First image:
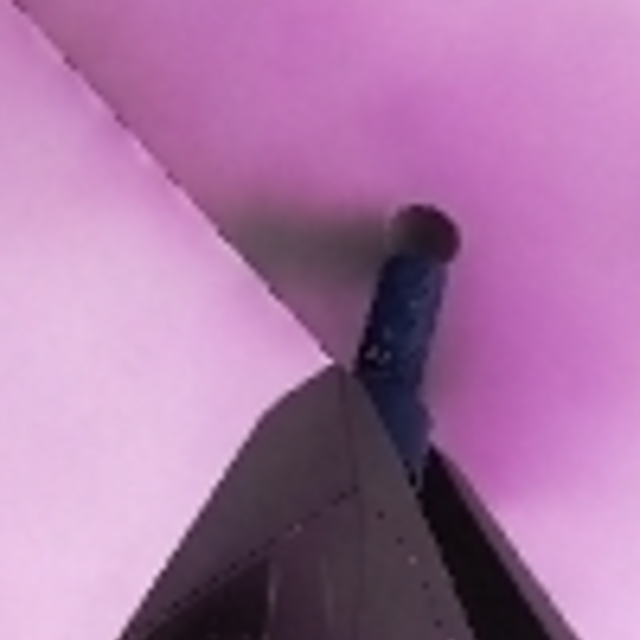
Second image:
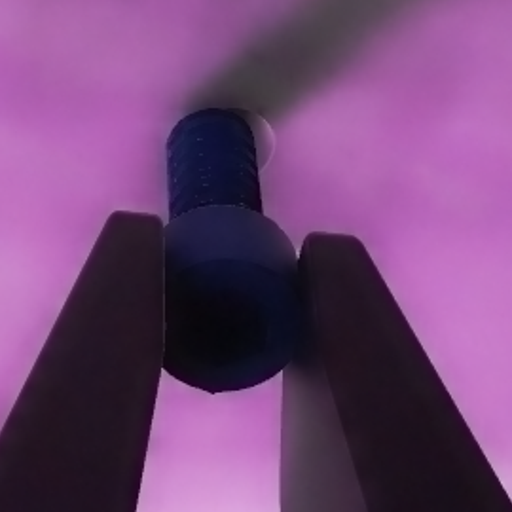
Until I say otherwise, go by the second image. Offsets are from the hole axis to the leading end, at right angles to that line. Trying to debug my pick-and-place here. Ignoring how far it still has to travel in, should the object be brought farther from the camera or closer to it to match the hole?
Farther
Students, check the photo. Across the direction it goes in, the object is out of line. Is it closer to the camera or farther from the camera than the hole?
Closer
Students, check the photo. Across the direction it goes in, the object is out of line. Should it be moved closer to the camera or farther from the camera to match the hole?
Farther
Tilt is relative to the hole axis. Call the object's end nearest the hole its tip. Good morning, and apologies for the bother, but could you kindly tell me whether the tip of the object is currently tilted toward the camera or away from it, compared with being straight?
Away
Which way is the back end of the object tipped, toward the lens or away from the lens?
Toward the lens
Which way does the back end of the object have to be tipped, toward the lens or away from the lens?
Away from the lens
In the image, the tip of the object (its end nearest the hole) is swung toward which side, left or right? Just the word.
right
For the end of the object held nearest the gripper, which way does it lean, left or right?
left
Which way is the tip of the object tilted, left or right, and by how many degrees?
Right, 7.2 degrees
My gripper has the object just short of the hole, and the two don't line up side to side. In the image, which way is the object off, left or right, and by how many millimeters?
Left, 1 mm
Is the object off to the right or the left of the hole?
It's off to the left.
